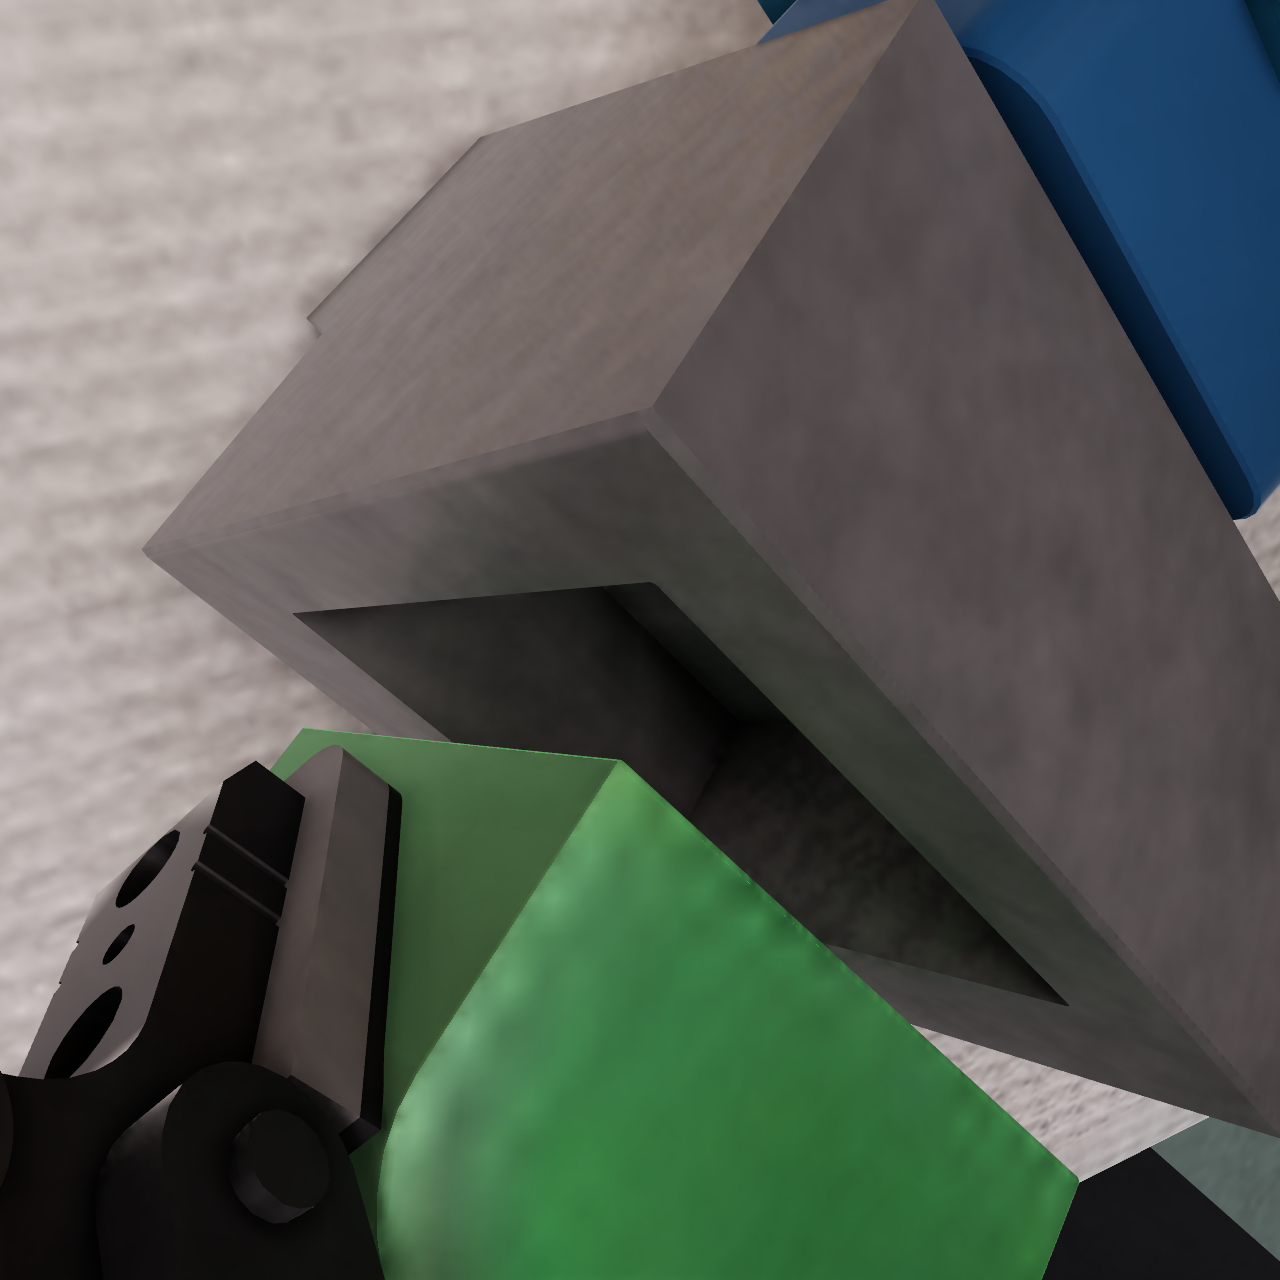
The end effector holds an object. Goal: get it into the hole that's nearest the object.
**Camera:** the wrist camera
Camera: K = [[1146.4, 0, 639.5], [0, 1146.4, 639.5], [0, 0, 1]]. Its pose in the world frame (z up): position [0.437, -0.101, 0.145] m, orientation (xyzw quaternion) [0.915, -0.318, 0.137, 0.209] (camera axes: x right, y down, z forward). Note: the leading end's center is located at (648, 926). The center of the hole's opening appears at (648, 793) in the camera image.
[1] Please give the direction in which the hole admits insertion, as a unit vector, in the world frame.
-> [0.91, 0.13, -0.39]
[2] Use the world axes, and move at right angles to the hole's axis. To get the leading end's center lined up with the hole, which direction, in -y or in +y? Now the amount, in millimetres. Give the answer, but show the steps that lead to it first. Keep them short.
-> Move right ≈ -6.4 mm, along [0.35, -0.75, 0.56]
Move away from the camera ≈ -0.5 mm, along [-0.22, -0.65, -0.73]
y: -6.4 × -0.75 + -0.5 × -0.65 = 5.1 mm
So: +y, 5.1 mm
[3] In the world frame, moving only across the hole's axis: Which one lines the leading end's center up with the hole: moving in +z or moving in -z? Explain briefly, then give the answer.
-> Move right ≈ -6.4 mm, along [0.35, -0.75, 0.56]
Move away from the camera ≈ -0.5 mm, along [-0.22, -0.65, -0.73]
z: -6.4 × 0.56 + -0.5 × -0.73 = -3.2 mm
So: -z
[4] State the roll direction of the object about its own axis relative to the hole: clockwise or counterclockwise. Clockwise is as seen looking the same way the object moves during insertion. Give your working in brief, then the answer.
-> Across its leading end, its midline runs from (421, 737) to (828, 1076)
Matched to the hole, that would run from (430, 738) to (817, 1072)
So it's rolled about 3° counterclockwise
So: counterclockwise
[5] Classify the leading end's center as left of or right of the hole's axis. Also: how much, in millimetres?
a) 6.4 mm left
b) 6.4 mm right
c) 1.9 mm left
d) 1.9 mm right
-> b
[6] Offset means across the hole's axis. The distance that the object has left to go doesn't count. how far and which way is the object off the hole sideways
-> 6.4 mm right
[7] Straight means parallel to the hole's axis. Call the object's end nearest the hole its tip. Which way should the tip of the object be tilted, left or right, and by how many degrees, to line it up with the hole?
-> Left, 3 degrees
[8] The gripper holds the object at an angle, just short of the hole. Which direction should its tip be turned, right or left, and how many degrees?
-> Left, 3 degrees
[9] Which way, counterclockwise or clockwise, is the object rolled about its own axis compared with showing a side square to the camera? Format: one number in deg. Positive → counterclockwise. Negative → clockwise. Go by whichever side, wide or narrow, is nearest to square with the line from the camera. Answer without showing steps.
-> -35
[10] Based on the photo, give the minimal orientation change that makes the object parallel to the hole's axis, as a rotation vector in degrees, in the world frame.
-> [1, 2, 2]
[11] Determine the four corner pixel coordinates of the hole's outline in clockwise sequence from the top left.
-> (291, 613), (653, 581), (1071, 1007), (645, 896)
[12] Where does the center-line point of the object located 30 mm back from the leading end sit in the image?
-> (477, 1216)
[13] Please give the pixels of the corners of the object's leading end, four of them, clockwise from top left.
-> (302, 725), (622, 757), (1083, 1179), (661, 1009)
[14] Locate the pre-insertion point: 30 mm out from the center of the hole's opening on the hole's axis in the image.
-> (497, 1064)
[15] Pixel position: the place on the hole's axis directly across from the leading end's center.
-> (592, 893)
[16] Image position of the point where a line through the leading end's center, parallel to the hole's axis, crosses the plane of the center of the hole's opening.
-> (701, 825)
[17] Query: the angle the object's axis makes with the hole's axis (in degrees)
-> 3°
